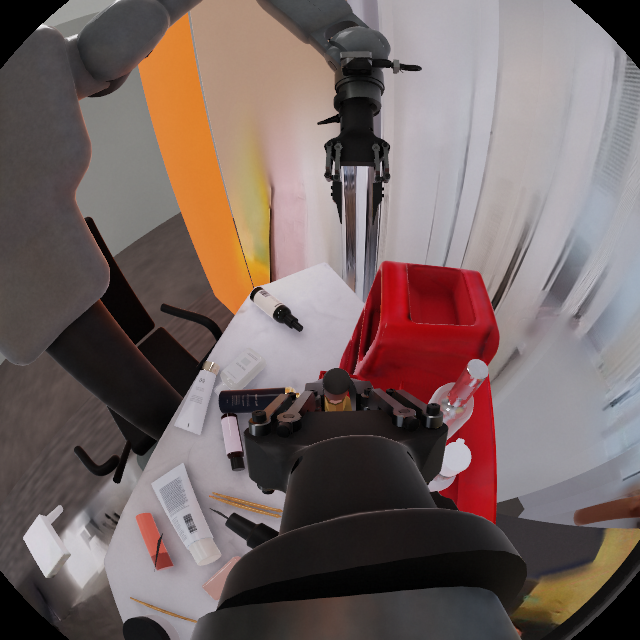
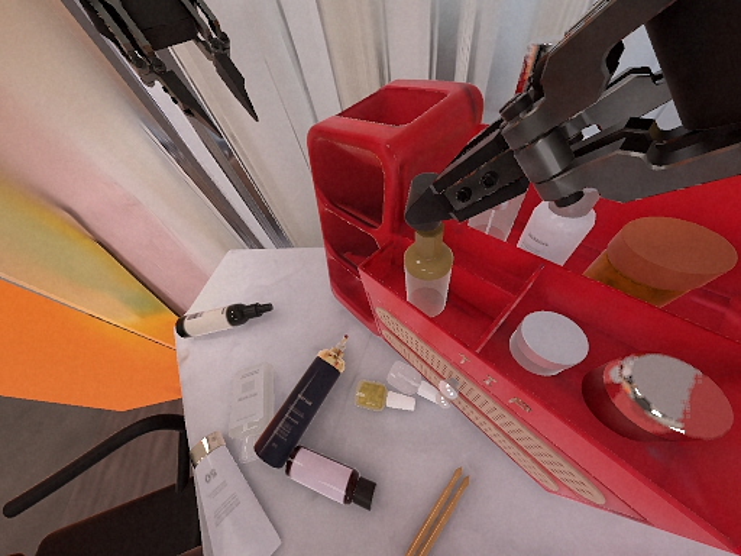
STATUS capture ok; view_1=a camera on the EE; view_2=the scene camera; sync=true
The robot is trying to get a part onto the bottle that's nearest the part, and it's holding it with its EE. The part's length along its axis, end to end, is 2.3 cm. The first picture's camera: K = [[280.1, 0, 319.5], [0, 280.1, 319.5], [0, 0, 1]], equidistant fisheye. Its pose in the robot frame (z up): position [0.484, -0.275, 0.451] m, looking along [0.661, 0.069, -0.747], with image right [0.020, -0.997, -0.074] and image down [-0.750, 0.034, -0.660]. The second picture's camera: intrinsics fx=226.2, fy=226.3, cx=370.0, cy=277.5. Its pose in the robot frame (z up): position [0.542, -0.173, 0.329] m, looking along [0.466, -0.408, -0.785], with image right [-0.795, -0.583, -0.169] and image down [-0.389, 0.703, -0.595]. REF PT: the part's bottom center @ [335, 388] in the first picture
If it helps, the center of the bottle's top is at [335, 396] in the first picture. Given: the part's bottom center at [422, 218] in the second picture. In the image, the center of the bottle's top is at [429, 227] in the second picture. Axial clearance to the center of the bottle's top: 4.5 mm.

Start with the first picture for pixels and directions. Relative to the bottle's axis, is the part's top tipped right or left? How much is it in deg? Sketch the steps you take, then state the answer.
Bottom at [335, 388]
20 mm back along its center line: [336, 381]
If it were straight, that would be at [335, 376]
The difference has a component of 1.2 px right
At about 1.28 px/mm, that's 1.2 / 1.28 = 0.9 mm
Its top leans asin(0.9 / 20) = 3° that way, so its bottom points left
So: 3° right
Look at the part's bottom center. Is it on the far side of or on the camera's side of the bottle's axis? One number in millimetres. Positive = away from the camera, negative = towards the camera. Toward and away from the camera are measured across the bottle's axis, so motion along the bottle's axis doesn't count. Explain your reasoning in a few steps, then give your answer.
The first picture: bottom at [335, 388], bottle at [335, 396]
The second picture: bottom at [422, 218], bottle at [429, 227]
Let g be the gap along the axis, d the offset away from the first picture's camera, and s the offset to the right in the first picture
s ≈ 0.9 mm
In the first picture it looks 6.6 mm out along the axis: 0.44 g + 0.9 d = 6.6
In the second picture it looks 5.2 mm out along the axis: 0.75 g + 0.26 d + 0.61 s = 5.2
Solving: g = 4.4 mm, d = 5.2 mm
So: 5.2
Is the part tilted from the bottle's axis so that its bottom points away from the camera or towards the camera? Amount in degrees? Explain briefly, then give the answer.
If it were straight, the part would be seen about 27° from end-on
It's seen about 15° from end-on
Its top leans 27 - 15 = 12° towards the camera, so its bottom points away from the camera
So: 12° away
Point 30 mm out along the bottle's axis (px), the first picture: [334, 379]
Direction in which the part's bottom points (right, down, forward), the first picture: [0.02, 0.48, 0.88]
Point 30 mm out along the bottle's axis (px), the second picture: [431, 180]
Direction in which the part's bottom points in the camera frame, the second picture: [-0.05, 0.53, 0.84]
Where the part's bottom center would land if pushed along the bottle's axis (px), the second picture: [422, 224]
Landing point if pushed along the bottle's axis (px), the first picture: [335, 390]
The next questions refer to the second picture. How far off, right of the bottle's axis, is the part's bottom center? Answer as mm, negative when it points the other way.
-4.4
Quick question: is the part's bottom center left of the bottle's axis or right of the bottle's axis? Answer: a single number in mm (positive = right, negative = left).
-4.4
